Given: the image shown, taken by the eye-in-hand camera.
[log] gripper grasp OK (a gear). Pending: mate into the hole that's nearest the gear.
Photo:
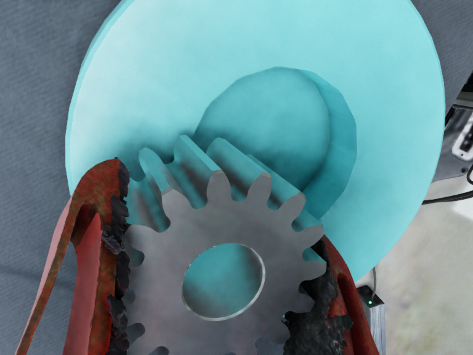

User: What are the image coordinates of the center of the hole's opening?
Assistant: (277, 158)

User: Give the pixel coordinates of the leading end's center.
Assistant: (189, 224)

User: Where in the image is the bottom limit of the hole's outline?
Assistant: (274, 238)

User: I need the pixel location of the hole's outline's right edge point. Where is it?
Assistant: (357, 151)

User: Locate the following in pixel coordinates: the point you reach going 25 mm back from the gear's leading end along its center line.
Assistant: (223, 281)

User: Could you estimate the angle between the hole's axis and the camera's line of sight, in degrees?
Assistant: 28°

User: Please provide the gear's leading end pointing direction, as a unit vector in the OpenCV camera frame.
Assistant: [-0.34, -0.32, 0.89]

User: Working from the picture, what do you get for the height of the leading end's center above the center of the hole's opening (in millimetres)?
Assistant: 6 mm

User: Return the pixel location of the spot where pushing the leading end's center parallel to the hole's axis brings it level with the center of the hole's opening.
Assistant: (184, 213)

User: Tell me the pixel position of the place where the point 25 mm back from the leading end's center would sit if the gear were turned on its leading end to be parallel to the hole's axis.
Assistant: (215, 285)

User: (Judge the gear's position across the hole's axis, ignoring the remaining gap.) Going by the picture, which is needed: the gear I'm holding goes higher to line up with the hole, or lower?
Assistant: higher

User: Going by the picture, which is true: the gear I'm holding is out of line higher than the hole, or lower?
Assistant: lower

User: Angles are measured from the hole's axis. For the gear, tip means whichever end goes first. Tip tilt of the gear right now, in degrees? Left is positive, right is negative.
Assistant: +4°

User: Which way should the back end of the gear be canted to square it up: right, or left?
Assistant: It should be canted left.
